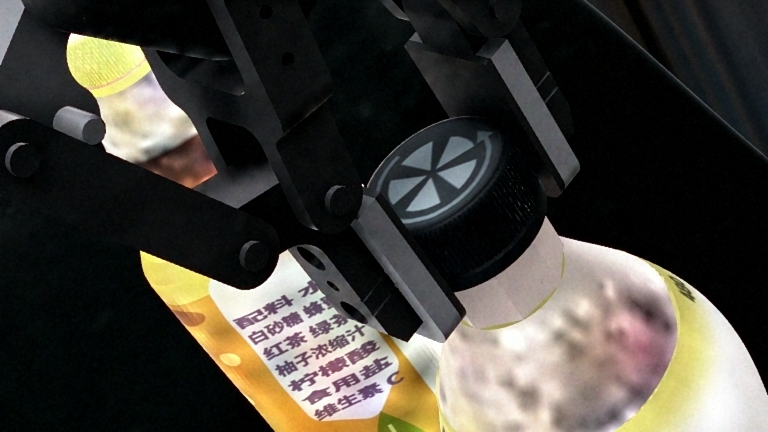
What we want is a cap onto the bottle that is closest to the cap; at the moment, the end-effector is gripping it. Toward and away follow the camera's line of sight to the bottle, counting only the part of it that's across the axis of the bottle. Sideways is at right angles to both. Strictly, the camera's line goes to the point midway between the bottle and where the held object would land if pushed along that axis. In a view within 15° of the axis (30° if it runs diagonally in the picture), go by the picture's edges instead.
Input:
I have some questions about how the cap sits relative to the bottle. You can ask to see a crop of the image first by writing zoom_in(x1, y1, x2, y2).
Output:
zoom_in(370, 100, 640, 370)
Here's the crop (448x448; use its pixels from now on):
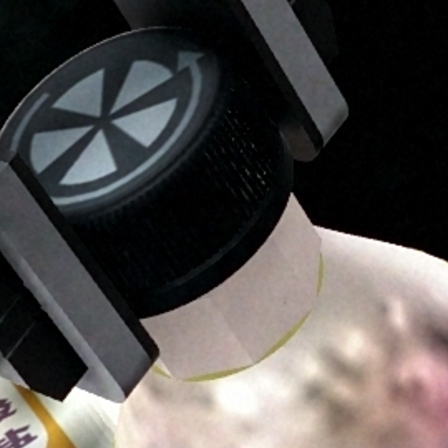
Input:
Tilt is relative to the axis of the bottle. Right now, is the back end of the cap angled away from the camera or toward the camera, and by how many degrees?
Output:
Away from the camera, 4.0 degrees
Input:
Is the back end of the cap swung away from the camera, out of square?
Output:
Yes
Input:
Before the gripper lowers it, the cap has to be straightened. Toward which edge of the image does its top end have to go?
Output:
Right
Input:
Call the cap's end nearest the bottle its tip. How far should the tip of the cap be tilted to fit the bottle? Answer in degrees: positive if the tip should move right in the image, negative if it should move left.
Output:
-1.6°
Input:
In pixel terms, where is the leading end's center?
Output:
(171, 216)
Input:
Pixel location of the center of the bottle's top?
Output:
(179, 226)
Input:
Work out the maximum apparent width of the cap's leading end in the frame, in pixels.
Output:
276 px
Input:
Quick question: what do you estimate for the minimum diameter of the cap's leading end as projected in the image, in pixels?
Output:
164 px
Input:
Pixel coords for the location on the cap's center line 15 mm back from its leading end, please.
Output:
(108, 128)
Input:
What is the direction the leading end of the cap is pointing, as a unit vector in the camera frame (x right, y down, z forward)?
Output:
[0.49, 0.66, 0.56]
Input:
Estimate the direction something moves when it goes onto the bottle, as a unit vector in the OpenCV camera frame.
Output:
[0.45, 0.64, 0.62]
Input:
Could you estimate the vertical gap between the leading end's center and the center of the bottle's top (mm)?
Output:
2.0 mm
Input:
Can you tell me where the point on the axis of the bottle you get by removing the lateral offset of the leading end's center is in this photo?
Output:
(171, 215)
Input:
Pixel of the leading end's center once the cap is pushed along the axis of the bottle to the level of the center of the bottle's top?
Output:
(178, 227)
